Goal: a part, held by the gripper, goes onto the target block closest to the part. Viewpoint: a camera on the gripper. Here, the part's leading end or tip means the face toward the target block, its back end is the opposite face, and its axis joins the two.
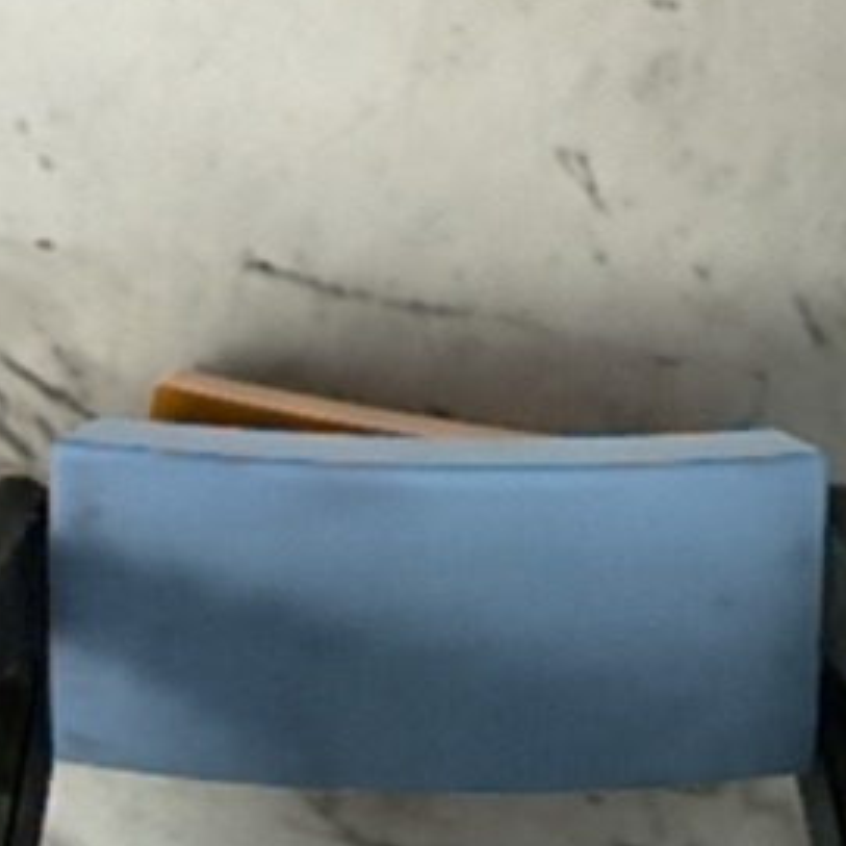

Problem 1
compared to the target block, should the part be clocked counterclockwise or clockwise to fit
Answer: clockwise
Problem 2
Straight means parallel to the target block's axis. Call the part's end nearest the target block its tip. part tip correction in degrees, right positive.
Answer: -4
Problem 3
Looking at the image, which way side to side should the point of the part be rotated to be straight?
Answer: Left
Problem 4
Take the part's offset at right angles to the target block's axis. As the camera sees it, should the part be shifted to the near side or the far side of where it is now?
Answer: the far side
